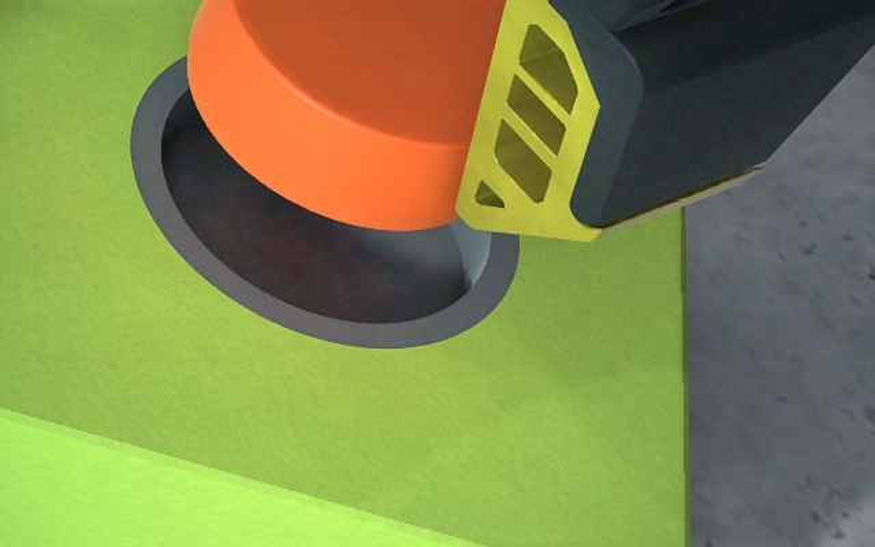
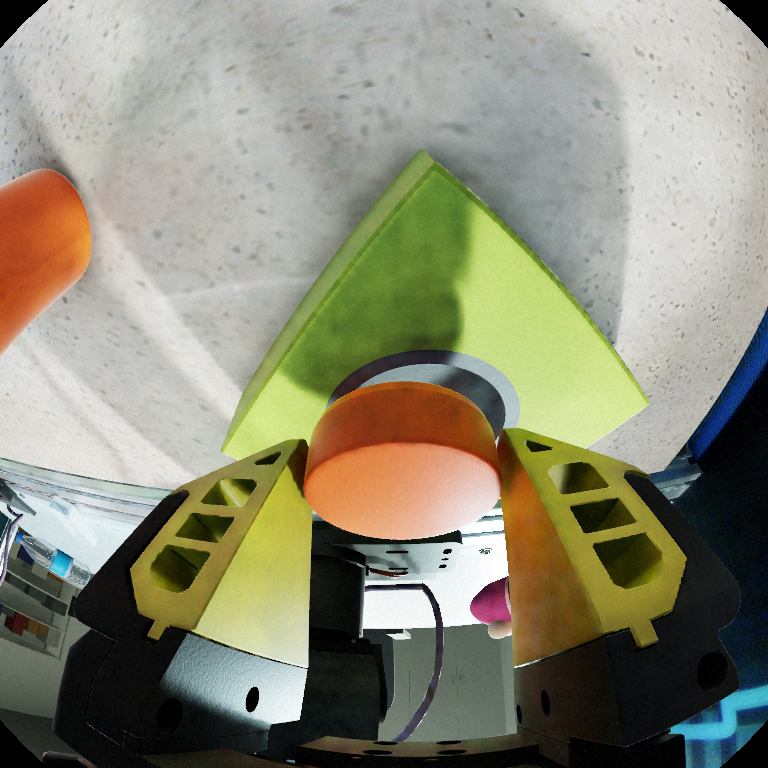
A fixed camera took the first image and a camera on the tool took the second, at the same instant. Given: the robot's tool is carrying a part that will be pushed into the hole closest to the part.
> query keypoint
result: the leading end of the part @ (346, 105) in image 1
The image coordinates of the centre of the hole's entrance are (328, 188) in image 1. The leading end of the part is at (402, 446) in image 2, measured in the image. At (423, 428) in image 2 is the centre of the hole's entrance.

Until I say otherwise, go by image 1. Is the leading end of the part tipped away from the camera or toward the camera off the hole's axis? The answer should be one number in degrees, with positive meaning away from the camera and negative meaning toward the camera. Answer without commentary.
-1.1

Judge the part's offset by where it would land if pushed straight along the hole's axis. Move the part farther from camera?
No

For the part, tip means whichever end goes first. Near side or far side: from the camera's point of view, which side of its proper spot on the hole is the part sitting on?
Far side
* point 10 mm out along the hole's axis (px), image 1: (351, 142)
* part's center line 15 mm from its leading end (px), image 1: (383, 34)
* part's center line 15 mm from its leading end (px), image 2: (403, 491)
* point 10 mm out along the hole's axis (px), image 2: (425, 454)
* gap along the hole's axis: 10 mm
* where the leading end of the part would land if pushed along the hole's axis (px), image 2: (401, 420)
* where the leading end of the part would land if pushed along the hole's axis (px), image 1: (324, 150)

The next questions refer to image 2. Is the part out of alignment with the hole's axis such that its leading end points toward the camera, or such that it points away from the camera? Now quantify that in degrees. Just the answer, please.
away, 1.1 deg

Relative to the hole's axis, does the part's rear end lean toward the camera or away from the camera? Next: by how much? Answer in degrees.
toward, 1.1 deg

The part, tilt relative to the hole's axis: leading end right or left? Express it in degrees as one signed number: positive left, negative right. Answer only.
-0.4
